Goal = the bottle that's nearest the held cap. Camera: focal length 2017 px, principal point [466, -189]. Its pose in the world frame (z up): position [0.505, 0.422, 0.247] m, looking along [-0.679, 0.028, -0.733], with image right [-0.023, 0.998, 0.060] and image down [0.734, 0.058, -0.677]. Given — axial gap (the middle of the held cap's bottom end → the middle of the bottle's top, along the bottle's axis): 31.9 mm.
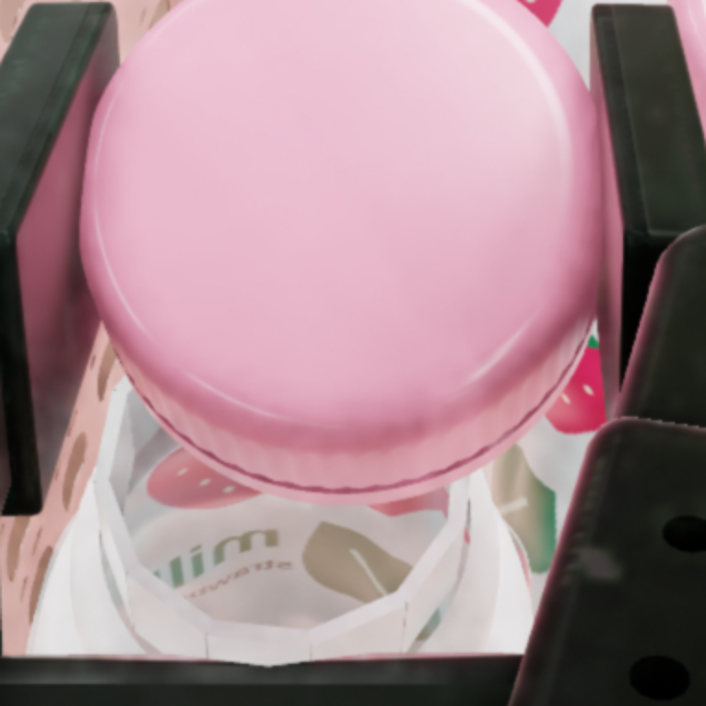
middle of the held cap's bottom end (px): [353, 248]
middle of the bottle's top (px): [285, 454]
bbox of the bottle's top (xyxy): [94, 287, 471, 643]
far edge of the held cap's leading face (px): [351, 23]
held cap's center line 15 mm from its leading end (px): [343, 175]
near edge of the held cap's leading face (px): [355, 505]
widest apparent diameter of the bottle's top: 383 px
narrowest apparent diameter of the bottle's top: 355 px
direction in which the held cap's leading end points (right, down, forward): [0.00, 0.54, 0.84]
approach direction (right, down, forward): [-0.06, 0.68, 0.73]
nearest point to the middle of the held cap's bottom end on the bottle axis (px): [283, 274]
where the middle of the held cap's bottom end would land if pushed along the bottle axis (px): [346, 429]
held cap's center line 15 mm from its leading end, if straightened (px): [357, 143]

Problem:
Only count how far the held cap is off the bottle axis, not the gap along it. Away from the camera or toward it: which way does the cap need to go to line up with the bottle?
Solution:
toward

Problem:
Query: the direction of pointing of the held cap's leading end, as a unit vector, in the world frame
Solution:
[-0.17, 0.06, -0.98]

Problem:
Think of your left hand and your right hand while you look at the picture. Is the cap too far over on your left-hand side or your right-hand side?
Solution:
It's too far over on the right-hand side.

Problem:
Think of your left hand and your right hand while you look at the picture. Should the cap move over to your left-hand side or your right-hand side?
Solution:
It should move over to the left-hand side.

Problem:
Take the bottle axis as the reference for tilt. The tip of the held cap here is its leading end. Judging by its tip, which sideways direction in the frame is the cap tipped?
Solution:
Right

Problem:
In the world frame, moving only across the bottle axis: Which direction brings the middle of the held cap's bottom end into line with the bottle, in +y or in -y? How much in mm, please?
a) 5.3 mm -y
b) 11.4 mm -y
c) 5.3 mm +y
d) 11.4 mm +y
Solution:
a

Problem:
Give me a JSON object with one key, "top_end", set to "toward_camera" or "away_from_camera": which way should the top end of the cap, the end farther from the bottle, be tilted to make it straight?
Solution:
{"top_end": "away_from_camera"}

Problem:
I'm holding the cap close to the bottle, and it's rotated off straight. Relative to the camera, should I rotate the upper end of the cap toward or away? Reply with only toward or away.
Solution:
away
